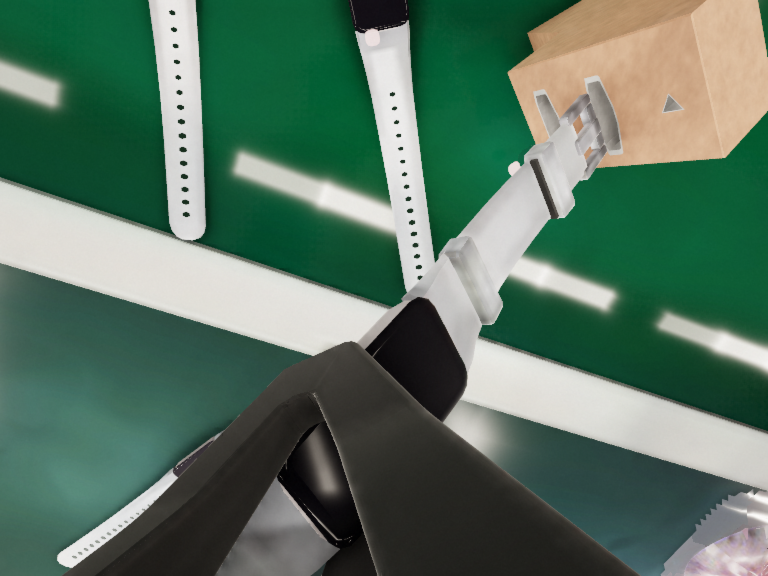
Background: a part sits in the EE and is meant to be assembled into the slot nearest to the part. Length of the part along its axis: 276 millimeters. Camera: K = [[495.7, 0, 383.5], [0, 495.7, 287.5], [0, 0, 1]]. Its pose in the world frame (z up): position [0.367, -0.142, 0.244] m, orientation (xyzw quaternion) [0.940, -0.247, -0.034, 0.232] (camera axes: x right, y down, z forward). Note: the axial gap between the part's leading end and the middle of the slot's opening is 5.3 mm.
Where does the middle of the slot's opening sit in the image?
(605, 116)
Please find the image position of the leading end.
(596, 123)
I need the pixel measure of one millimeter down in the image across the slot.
3.1
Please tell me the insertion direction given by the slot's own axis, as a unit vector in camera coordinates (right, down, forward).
[0.71, -0.62, 0.32]
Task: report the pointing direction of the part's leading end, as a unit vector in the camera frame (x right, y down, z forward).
[0.59, -0.60, 0.54]
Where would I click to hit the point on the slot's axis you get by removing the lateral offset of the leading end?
(596, 125)
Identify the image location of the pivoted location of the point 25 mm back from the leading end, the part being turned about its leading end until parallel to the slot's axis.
(547, 166)
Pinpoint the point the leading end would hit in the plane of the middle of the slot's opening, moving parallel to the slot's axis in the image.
(605, 114)
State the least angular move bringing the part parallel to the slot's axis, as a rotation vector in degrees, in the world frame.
[1, -14, 2]
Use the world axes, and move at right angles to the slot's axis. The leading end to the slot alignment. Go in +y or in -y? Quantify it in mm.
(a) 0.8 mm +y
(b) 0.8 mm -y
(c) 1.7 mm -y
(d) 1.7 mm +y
b
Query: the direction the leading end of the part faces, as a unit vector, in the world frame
[0.69, -0.05, -0.72]
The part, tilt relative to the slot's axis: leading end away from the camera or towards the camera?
away
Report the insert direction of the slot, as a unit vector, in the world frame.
[0.85, 0.00, -0.53]
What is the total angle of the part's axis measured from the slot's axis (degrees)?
14.0
